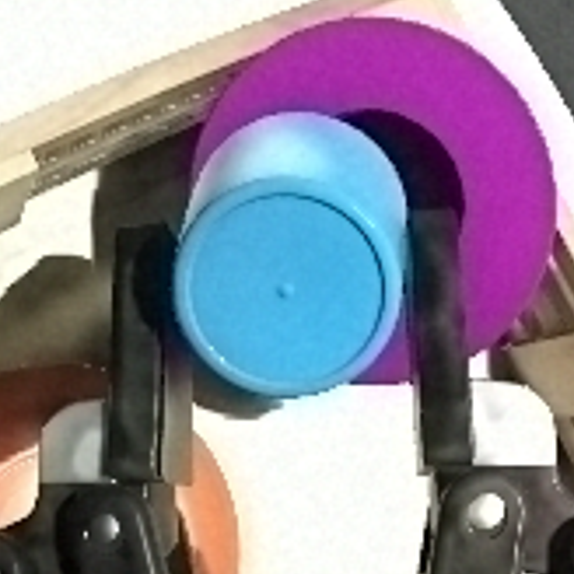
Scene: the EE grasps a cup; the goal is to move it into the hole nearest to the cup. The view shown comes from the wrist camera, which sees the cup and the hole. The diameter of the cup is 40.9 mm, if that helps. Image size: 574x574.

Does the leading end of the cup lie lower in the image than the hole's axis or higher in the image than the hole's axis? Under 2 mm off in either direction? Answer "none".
none

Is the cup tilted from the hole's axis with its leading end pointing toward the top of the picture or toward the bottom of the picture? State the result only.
Up

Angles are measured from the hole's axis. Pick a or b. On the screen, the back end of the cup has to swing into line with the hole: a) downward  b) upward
b

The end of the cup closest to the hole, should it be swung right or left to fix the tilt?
It should be swung right.

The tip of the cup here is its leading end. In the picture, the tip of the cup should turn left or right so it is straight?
right

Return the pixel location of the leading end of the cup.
[298, 220]

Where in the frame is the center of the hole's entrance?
[367, 205]

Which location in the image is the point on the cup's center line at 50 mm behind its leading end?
[286, 285]

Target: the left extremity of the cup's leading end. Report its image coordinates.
[191, 222]

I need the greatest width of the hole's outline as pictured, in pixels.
192 px

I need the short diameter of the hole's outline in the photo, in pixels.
189 px

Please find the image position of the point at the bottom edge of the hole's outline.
[367, 300]

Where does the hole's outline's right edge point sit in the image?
[464, 207]

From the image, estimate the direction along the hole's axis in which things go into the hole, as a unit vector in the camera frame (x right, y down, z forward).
[0.12, -0.16, 0.98]

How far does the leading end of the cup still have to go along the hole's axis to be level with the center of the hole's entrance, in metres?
Unclear when looking along the axis: probably 0.0270 to 0.0480 m. A look from the side would help.

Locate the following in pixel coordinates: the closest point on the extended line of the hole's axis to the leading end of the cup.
[346, 224]

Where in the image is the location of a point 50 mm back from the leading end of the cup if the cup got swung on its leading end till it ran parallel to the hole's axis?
[226, 266]

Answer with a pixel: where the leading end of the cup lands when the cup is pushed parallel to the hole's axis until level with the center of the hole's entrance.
[327, 202]
